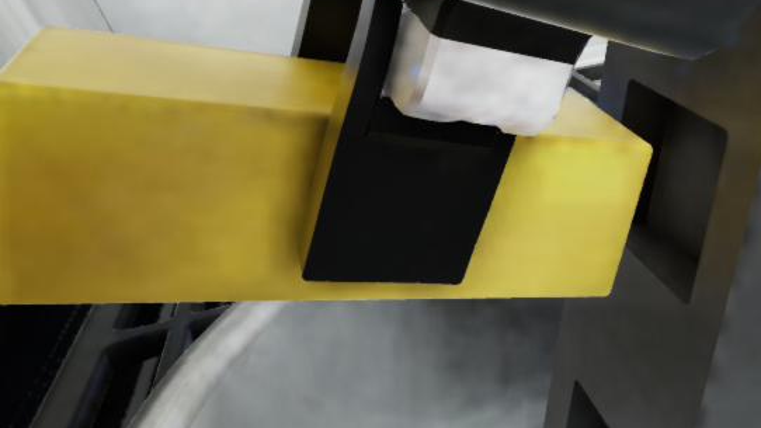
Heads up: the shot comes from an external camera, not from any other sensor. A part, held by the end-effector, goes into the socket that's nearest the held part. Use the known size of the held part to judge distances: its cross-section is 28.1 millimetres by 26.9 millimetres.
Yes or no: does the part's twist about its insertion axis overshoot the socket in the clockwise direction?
Yes
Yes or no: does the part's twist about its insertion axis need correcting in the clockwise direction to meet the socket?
No
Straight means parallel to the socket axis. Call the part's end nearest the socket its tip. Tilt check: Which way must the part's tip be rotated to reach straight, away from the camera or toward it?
The tip must be rotated 3° toward the camera.
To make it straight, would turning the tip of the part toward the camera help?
Yes
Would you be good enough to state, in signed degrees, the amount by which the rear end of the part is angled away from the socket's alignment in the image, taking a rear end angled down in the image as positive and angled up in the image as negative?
-4°
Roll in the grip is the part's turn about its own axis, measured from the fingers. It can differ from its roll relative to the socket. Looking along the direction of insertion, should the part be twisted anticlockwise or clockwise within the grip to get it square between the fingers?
clockwise
